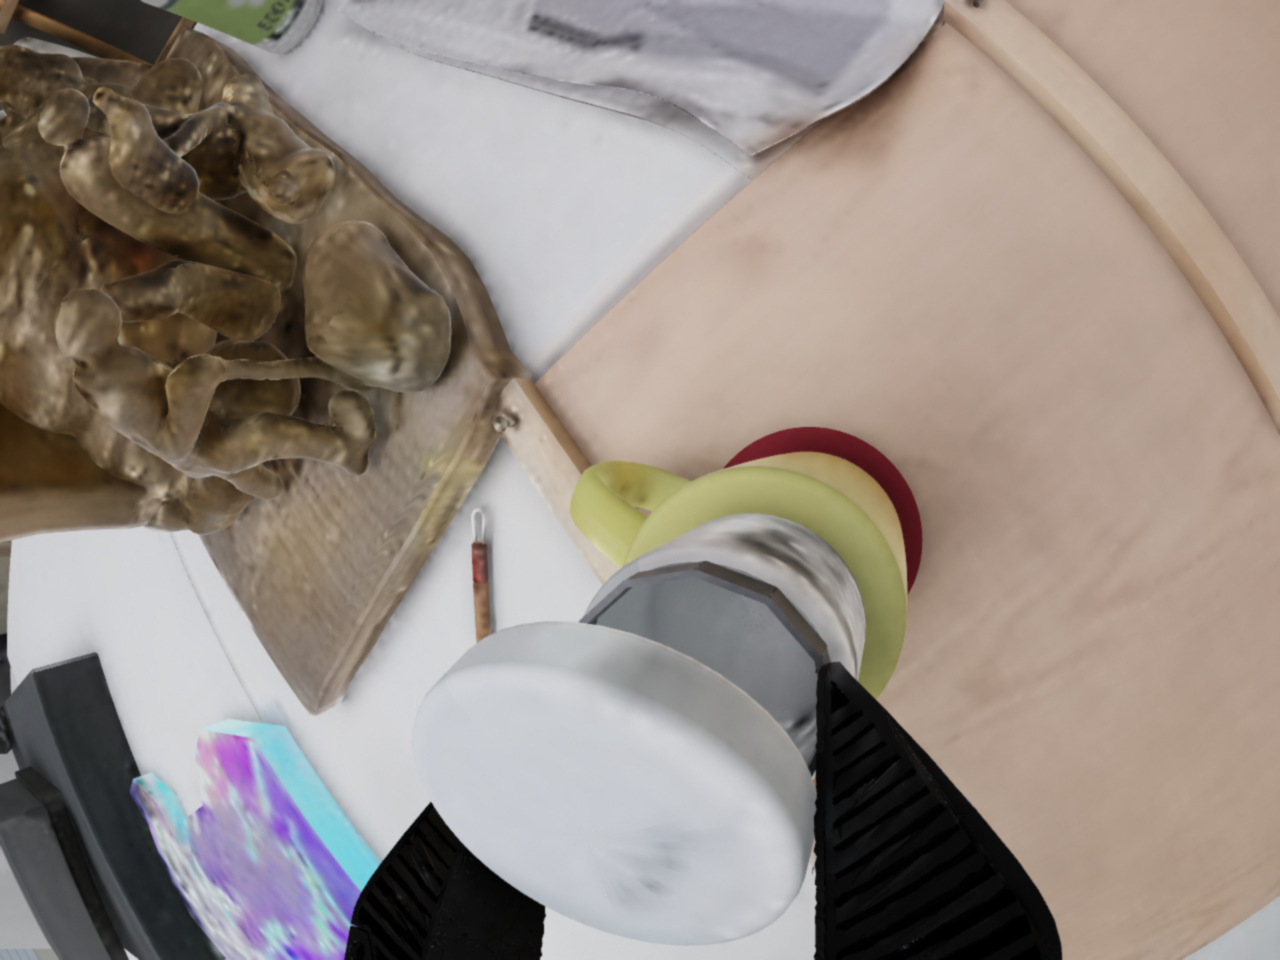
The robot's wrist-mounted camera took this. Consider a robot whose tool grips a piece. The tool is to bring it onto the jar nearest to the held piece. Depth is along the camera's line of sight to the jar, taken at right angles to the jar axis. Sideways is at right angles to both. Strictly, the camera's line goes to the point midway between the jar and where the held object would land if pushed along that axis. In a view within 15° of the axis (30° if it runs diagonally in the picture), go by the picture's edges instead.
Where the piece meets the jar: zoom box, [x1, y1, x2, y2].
[230, 280, 910, 960]
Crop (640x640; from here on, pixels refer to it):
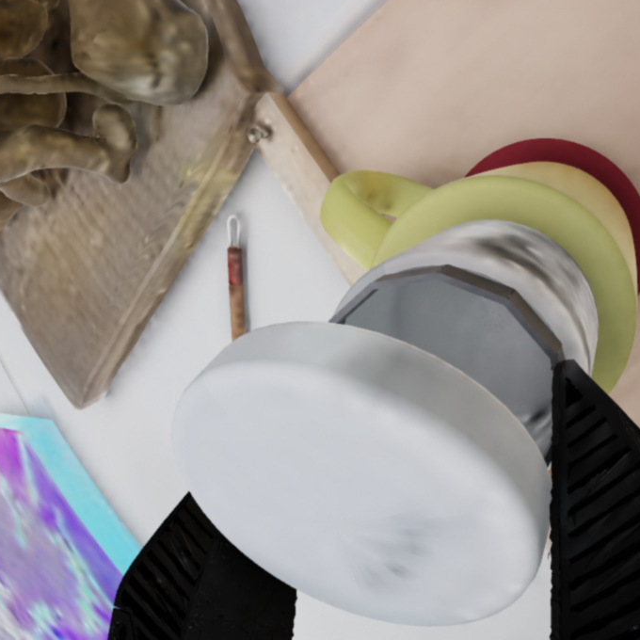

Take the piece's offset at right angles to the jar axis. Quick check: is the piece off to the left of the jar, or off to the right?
It's off to the left.

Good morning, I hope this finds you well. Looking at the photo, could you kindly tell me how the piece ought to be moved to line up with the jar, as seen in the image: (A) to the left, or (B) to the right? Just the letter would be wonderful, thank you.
B

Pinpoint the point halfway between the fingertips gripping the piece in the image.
(411, 376)

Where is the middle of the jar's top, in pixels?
(431, 403)

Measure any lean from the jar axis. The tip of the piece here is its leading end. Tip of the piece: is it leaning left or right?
Left.

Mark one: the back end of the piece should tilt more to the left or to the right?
left

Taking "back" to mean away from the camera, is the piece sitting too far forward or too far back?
too far back

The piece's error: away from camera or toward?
Away from the camera.

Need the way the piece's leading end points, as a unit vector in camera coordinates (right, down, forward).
[0.35, -0.36, 0.86]

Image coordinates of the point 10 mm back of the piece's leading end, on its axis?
(337, 522)

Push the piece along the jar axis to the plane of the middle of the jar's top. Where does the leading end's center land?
(421, 407)

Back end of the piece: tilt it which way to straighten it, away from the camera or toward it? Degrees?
Toward the camera, 13°

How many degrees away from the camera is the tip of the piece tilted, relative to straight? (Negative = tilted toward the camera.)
-13°

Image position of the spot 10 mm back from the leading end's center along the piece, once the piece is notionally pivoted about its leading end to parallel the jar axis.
(335, 509)

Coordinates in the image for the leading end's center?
(363, 476)

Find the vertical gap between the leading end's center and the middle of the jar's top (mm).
27
